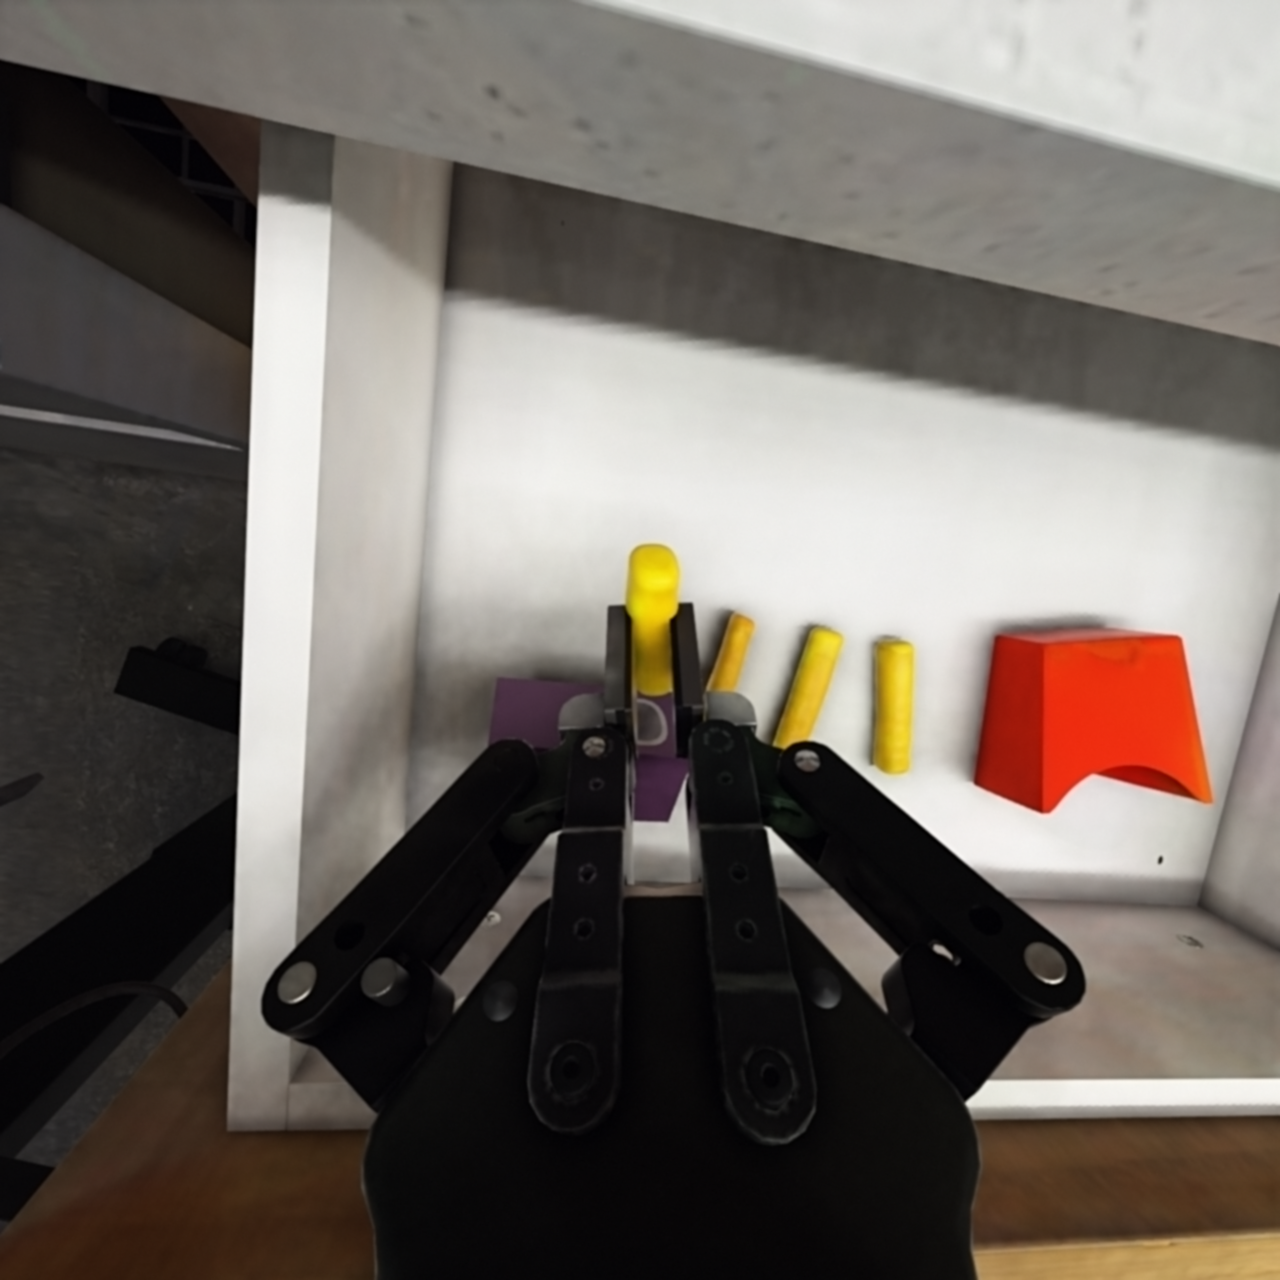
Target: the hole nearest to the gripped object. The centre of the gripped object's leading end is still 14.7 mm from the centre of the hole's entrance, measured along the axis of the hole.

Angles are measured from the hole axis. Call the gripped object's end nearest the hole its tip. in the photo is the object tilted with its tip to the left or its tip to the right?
right
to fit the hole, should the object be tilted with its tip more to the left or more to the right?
left
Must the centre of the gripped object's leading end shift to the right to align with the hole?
no
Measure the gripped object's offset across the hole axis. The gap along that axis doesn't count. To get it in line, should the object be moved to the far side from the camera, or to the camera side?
To the camera side, 3.6 mm.
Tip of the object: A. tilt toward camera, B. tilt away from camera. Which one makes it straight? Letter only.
A
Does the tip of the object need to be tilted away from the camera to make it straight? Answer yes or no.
no
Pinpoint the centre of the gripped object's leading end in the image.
(652, 680)
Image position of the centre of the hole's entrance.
(636, 719)
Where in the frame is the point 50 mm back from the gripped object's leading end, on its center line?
(653, 564)
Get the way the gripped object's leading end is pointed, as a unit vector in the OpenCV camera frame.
[0.01, 0.62, 0.79]
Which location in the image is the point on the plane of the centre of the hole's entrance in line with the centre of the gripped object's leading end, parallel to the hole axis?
(643, 713)
